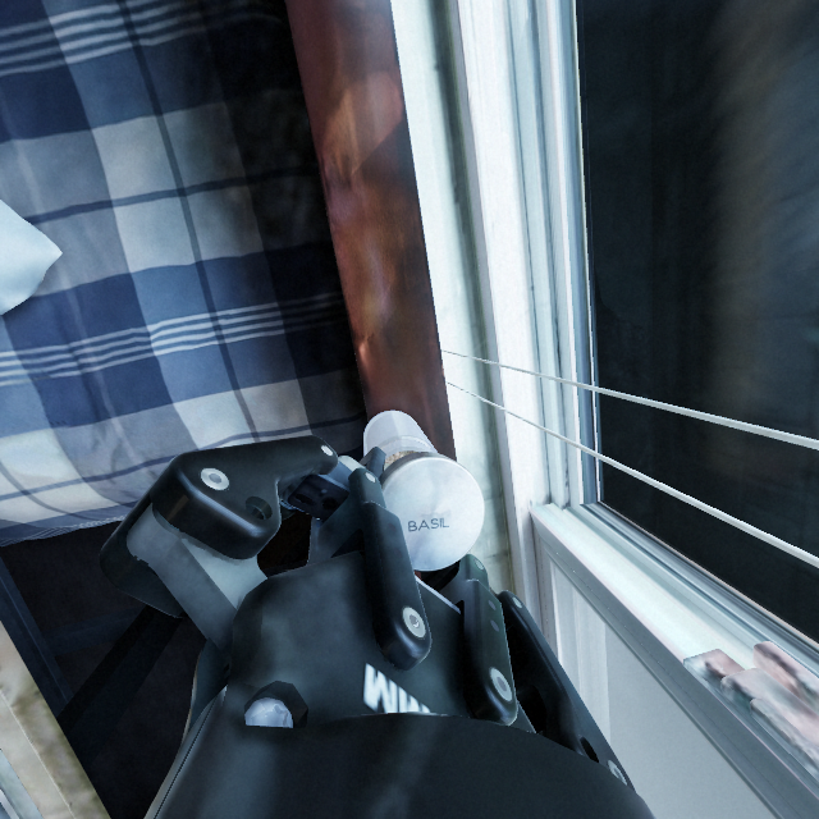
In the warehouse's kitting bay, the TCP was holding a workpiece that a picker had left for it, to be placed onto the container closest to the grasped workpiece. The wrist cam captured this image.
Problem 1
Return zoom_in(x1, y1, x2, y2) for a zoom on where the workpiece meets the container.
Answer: zoom_in(300, 380, 510, 590)
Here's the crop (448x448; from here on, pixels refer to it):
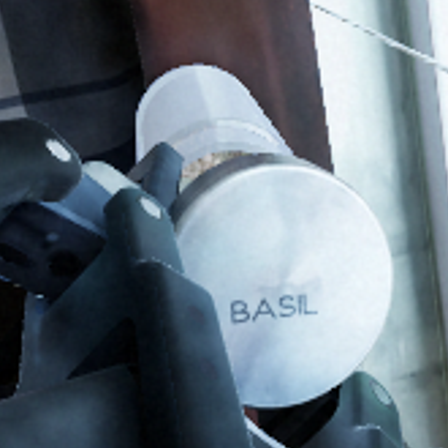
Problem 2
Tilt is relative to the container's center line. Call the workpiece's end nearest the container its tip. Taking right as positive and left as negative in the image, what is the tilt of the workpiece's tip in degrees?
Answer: -7°
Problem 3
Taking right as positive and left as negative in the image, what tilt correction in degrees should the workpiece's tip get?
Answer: 7°
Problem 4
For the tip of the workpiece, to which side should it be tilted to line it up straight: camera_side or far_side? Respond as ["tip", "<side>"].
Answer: ["tip", "camera_side"]
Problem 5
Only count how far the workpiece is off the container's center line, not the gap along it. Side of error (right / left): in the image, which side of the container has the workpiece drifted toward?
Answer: Right
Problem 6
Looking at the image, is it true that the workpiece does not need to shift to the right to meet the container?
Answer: Yes
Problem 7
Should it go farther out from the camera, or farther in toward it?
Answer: Farther out from the camera, 3.2 mm.
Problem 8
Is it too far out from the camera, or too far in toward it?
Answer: Too far in toward the camera, 3.2 mm.
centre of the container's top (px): (229, 219)
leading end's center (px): (260, 265)
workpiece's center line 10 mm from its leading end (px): (274, 281)
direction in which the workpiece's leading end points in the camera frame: [-0.21, -0.02, 0.98]
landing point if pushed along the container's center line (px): (237, 202)
